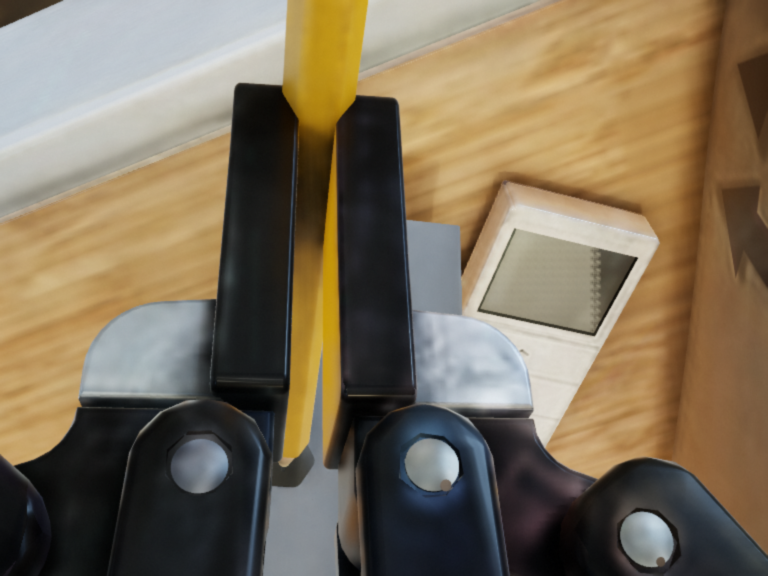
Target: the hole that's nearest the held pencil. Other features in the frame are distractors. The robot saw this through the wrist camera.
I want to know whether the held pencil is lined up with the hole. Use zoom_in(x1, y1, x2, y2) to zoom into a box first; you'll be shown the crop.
zoom_in(160, 380, 350, 570)
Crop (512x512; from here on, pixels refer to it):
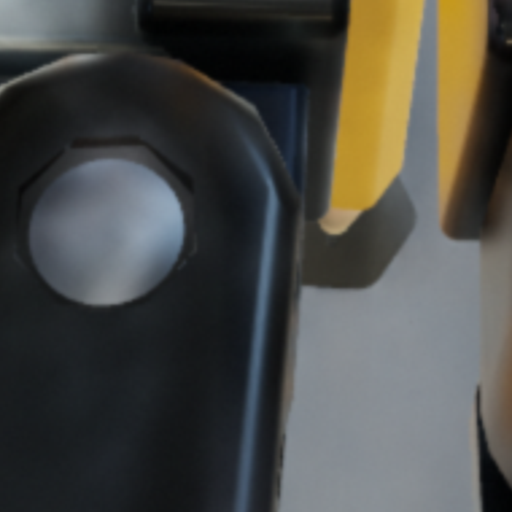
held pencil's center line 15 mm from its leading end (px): [343, 134]
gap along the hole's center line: 1.4 mm
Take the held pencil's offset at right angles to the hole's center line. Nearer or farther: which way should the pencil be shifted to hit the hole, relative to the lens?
Farther
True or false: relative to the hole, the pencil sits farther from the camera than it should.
False
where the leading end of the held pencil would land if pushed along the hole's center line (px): [331, 252]
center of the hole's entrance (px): [332, 212]
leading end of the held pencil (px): [332, 244]
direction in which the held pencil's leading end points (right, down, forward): [-0.13, 0.63, 0.77]
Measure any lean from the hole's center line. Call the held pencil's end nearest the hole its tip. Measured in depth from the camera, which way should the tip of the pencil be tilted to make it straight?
Away from the camera
